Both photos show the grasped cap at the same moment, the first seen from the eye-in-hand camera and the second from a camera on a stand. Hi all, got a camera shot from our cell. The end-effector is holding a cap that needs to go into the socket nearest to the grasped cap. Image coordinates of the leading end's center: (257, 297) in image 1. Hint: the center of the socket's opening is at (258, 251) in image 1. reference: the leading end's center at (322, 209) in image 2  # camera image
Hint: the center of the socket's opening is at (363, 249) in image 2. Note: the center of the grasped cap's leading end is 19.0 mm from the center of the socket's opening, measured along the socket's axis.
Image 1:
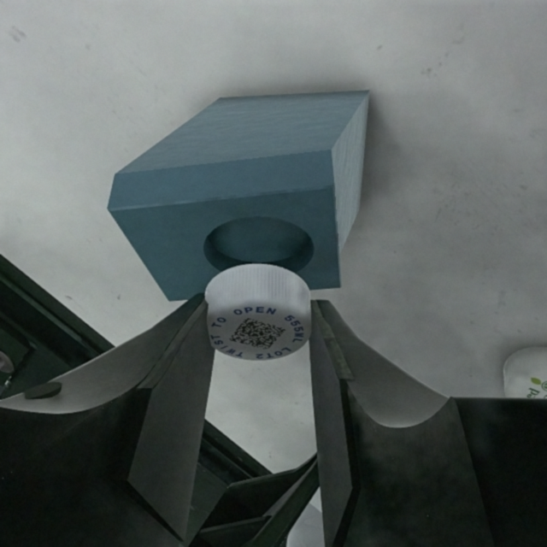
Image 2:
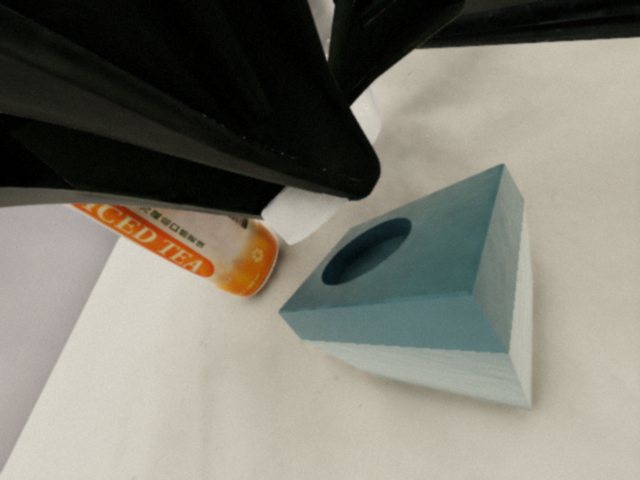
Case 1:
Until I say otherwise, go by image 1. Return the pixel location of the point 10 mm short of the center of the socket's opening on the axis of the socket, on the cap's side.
(258, 278)
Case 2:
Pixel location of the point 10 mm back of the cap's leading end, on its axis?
(257, 326)
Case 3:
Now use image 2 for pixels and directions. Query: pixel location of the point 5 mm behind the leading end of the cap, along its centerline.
(312, 198)
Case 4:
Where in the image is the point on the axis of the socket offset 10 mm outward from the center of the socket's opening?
(346, 225)
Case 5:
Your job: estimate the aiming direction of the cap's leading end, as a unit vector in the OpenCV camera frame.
[0.67, 0.69, 0.26]
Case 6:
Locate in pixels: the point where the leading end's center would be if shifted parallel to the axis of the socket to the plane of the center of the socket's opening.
(357, 256)
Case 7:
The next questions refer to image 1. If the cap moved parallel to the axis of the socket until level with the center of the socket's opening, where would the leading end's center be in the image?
(258, 244)
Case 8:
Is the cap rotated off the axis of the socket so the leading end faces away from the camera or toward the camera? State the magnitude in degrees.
away, 8 degrees
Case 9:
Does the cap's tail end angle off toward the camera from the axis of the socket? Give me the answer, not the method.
yes
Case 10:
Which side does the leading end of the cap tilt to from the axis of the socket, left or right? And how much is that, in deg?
0 degrees
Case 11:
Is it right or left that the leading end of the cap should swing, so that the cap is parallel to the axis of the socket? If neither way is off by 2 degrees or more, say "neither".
neither
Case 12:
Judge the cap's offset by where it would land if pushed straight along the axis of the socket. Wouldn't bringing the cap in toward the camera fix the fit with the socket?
No
